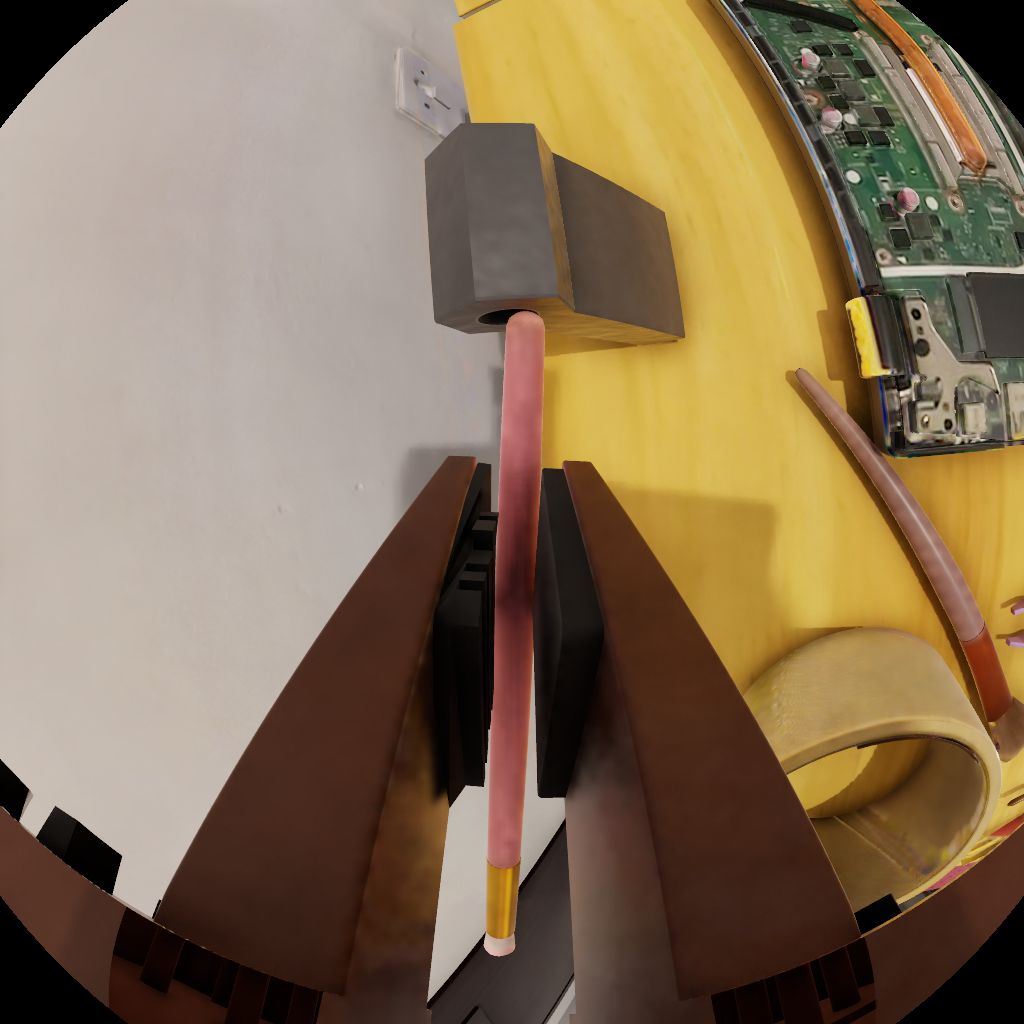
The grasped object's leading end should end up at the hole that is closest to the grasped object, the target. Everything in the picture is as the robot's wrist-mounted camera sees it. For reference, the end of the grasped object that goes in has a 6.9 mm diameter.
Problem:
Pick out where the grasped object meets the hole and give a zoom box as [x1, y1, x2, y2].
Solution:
[430, 270, 640, 480]
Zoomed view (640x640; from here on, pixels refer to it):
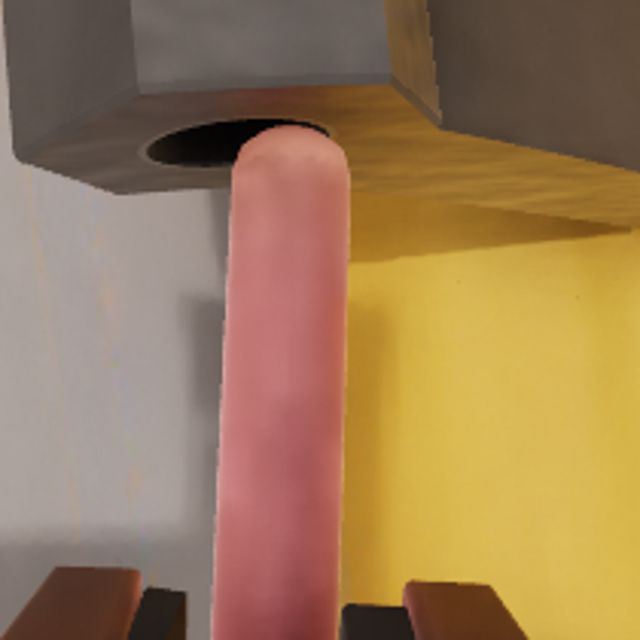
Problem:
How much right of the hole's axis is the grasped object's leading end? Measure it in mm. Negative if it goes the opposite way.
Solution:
3.4
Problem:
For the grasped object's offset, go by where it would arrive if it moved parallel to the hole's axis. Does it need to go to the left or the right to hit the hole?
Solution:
left
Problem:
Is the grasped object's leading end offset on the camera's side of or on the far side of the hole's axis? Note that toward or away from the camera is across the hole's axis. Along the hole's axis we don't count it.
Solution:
Camera's side
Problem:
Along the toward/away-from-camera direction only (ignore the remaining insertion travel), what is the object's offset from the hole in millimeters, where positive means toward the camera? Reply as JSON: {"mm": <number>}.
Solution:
{"mm": 6.2}
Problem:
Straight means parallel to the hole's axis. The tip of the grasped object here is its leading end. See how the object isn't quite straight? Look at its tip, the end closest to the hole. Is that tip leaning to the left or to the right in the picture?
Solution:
Right
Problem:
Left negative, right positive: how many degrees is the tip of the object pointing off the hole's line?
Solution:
7°
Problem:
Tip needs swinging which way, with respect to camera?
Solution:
Toward the camera.
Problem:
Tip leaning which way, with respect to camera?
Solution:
Away from the camera.
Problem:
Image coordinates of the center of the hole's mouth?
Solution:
(237, 144)
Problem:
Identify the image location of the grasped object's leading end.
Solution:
(292, 134)
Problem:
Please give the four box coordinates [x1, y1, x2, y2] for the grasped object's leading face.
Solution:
[240, 113, 345, 154]
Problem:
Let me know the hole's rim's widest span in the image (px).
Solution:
183 px
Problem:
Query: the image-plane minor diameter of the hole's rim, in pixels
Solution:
46 px
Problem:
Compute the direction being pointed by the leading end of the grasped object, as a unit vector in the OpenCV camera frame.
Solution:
[0.04, -1.00, -0.04]
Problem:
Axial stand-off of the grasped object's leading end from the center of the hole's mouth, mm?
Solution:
1.4 mm
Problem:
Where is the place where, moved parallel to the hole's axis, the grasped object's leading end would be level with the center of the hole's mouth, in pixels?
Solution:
(290, 112)
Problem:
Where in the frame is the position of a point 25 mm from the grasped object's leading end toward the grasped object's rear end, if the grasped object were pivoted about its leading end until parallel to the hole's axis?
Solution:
(333, 554)
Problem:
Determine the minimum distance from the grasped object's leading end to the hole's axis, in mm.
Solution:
7.1 mm
